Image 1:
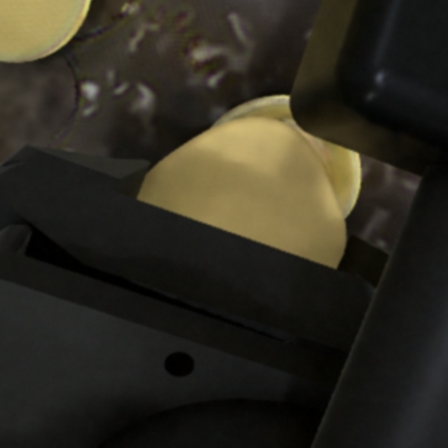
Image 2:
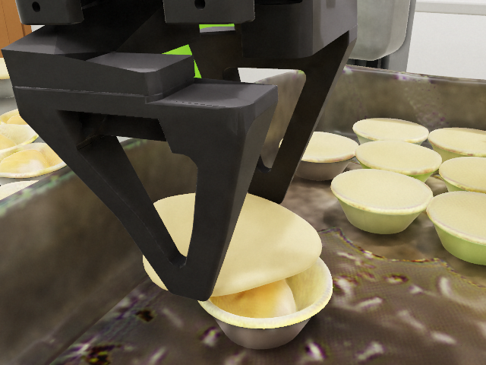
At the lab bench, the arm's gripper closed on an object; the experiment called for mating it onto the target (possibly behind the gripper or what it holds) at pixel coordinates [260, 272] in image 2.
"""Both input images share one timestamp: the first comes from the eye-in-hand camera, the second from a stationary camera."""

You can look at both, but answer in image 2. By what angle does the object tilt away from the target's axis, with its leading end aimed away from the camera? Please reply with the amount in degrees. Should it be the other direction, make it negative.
0.3
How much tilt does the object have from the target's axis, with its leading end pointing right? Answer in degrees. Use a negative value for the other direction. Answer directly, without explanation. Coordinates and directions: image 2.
3.4
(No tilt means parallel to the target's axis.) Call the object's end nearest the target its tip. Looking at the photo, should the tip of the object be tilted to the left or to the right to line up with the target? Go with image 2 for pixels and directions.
To the left.
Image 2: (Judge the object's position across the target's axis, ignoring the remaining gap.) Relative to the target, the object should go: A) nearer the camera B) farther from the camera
A
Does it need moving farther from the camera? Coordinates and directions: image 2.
No.
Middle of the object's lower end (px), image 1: [243, 217]
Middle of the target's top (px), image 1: [277, 178]
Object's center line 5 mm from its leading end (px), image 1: [243, 225]
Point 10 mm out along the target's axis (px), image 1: [278, 190]
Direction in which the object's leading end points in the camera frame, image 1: [0.01, -0.29, 0.96]
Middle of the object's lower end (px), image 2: [231, 245]
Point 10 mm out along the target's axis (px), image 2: [260, 249]
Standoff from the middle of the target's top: 4.7 mm
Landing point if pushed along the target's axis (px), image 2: [231, 255]
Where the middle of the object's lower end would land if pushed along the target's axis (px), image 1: [244, 211]
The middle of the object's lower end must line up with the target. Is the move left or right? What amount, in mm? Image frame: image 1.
Right, 11.3 mm
